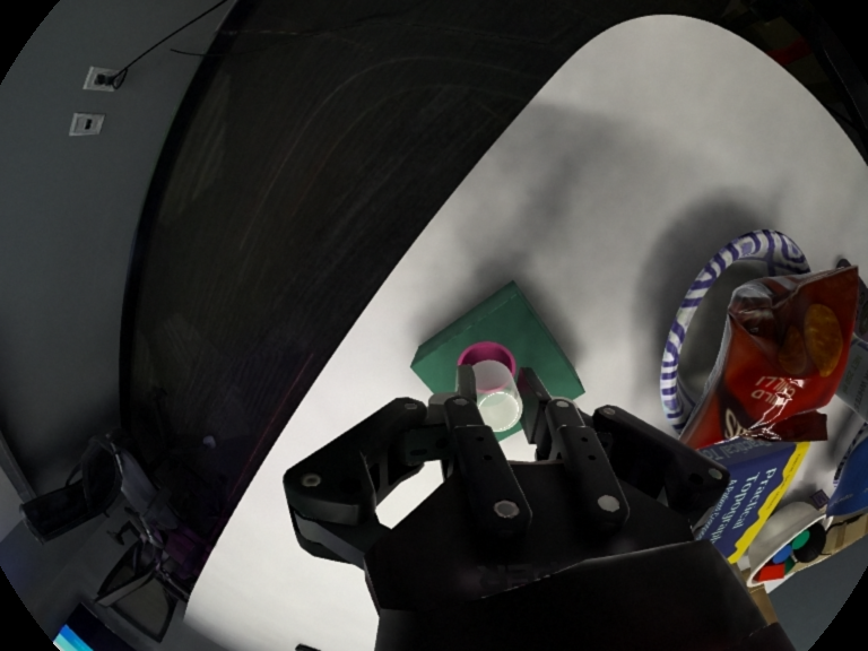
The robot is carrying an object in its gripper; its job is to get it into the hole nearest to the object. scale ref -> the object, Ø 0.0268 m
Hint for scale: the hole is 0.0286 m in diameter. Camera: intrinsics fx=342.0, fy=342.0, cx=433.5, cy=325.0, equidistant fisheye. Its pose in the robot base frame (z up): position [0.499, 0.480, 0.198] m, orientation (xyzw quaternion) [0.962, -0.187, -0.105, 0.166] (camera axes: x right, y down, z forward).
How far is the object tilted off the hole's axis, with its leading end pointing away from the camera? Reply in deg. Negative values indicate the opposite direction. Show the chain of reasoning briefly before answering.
If it were straight, the object would be seen about 31° from end-on
It's seen about 21° from end-on
Its rear end leans 31 - 21 = 10° toward the camera, so its leading end points away from the camera
Answer: 10
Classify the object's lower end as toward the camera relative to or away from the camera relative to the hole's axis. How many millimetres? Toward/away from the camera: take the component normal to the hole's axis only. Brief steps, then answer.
Leading end at x=488, y=383, hole at x=486, y=368
Gap along the axis ≈ 9.6 mm
Pushed straight in, it lands at x=488, y=375
Its miss has a component of 6.5 px away from the camera
Scale that way ≈ 1.57 px/mm
Offset = 6.5 / 1.57 = 4.1 mm
Answer: 4.1 mm away
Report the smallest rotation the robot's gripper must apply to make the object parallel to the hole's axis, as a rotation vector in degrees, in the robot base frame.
[7, -11, 0]
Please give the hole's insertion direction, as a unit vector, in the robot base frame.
[0.00, 0.00, -1.00]
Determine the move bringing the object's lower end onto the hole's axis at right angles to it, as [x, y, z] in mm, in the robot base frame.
[0.5, 4.2, 0.0]
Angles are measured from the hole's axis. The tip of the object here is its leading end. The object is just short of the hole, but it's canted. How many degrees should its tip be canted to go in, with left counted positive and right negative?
-8°
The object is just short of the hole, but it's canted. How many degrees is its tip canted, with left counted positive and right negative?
+8°
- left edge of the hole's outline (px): x=460, y=368
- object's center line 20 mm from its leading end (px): x=493, y=397
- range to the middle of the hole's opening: 19.1 cm
